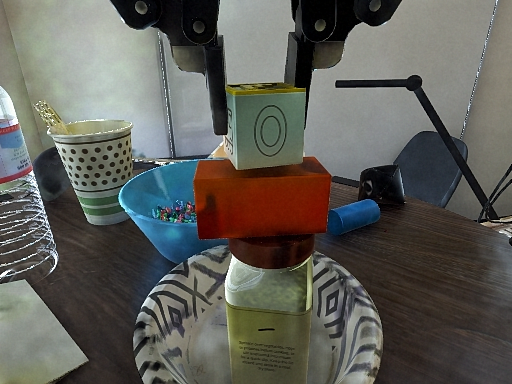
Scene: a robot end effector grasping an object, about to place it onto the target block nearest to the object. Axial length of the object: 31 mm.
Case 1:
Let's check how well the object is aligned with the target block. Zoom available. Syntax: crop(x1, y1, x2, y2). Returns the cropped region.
crop(170, 20, 450, 300)
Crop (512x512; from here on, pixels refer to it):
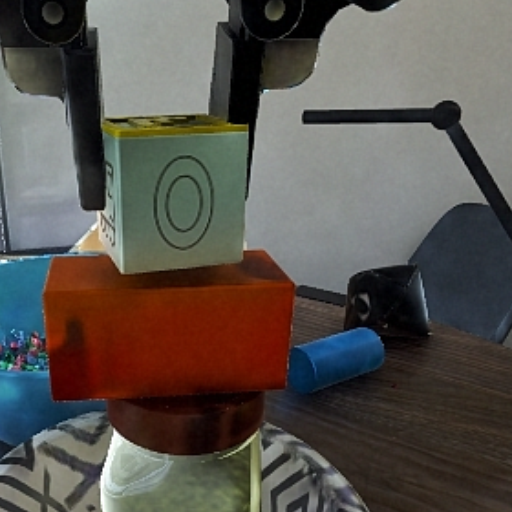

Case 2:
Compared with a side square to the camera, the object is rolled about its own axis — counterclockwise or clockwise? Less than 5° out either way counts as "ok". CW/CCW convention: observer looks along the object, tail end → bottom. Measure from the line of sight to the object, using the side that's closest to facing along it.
Counterclockwise

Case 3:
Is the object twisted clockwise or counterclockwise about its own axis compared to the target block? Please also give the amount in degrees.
9° counterclockwise

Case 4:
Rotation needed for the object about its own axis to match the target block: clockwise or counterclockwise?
Clockwise

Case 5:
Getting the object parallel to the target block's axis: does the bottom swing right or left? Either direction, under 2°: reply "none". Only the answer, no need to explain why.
none

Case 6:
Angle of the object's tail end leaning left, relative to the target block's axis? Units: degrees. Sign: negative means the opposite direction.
1

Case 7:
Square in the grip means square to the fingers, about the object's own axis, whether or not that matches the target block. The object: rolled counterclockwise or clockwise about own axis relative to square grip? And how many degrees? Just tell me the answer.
11° counterclockwise

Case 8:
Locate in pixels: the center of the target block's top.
(165, 268)

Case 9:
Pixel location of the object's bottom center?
(166, 251)

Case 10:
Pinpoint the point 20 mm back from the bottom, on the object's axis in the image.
(165, 169)

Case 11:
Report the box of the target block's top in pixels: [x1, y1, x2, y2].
[40, 248, 298, 293]

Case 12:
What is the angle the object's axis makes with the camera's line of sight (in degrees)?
73

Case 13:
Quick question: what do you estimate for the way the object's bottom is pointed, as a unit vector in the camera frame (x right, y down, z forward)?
[0.02, 0.92, 0.40]

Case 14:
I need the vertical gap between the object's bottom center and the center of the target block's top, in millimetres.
4.4

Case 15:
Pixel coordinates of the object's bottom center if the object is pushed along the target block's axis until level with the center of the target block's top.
(166, 268)
